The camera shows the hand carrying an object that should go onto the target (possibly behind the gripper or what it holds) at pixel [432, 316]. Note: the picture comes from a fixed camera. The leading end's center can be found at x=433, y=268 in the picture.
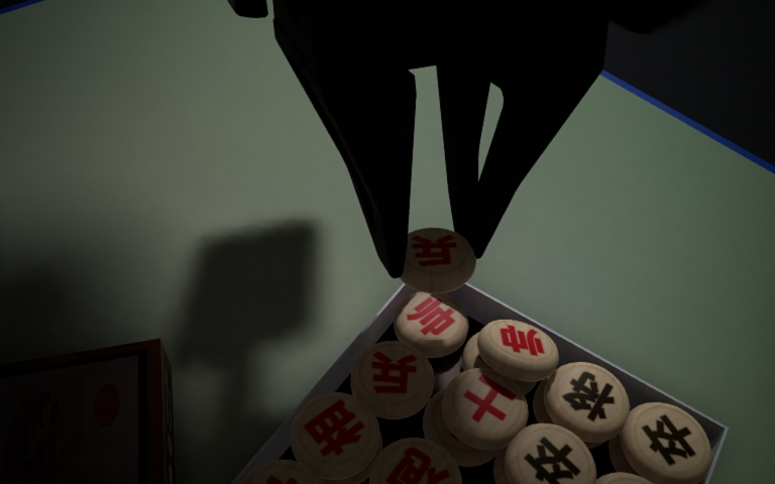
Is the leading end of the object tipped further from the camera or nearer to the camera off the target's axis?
Nearer
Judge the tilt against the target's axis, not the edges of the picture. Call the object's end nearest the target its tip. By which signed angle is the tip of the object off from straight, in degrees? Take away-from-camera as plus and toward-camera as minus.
-8°
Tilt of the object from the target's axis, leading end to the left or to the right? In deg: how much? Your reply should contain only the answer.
5° right
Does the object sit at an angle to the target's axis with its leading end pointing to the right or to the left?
Right
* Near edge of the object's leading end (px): x=427, y=296
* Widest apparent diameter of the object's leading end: 78 px
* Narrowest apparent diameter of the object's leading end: 53 px
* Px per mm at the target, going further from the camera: 2.3
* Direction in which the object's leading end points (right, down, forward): [0.00, 0.76, 0.65]
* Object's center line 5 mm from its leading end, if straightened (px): x=435, y=259
